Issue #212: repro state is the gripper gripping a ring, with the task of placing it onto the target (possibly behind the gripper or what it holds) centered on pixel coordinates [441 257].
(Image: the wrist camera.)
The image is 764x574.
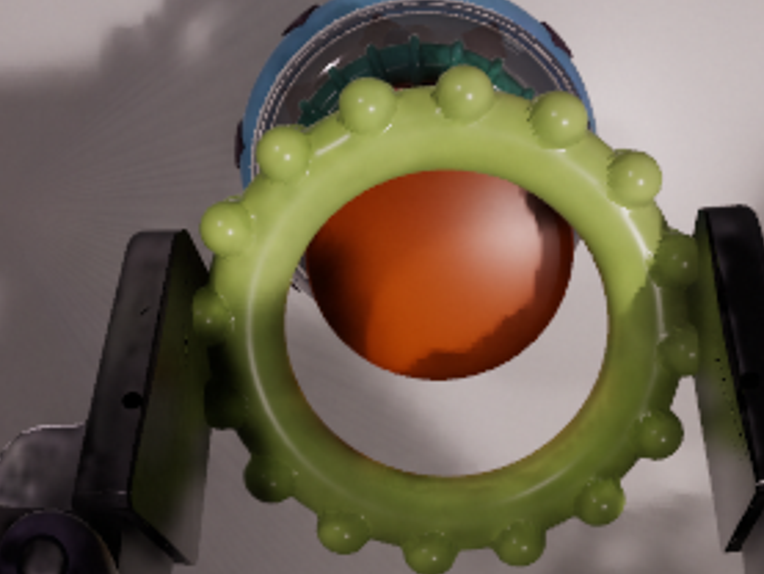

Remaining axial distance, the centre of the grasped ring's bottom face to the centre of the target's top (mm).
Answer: Unclear when looking along the axis: probably 6 to 21 mm. A side view would help.
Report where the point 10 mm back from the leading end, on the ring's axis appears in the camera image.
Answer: (446, 337)
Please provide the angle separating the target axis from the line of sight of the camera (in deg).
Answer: 13
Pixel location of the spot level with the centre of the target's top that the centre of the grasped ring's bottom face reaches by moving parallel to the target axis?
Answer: (443, 296)
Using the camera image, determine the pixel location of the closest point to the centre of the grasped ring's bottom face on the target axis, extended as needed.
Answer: (444, 275)
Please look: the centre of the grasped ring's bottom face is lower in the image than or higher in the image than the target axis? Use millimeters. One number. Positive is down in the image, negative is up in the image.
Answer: 5.8
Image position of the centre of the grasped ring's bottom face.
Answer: (447, 316)
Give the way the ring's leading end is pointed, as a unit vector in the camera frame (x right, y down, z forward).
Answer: [0.03, -0.04, 1.00]
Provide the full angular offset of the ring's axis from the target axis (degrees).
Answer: 4
